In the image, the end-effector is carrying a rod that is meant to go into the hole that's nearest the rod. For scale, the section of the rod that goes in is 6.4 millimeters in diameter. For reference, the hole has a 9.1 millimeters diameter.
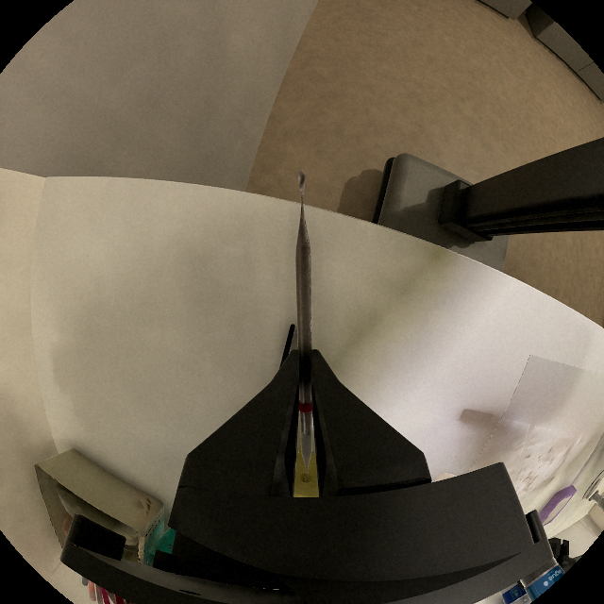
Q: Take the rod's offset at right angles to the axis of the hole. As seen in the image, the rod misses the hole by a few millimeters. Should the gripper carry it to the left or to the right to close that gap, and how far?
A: To the left, 1.7 mm

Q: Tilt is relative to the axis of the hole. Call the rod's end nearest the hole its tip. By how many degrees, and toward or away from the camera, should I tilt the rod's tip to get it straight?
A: 11 degrees, toward the camera.

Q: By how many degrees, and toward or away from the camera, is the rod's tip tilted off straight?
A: 11 degrees, away from the camera.

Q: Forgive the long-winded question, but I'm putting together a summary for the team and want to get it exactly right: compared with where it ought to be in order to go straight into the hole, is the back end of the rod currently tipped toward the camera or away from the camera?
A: Toward

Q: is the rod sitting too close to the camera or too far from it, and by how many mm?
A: too close to the camera, 5.9 mm

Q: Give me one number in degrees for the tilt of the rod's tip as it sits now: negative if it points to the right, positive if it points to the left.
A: -12°
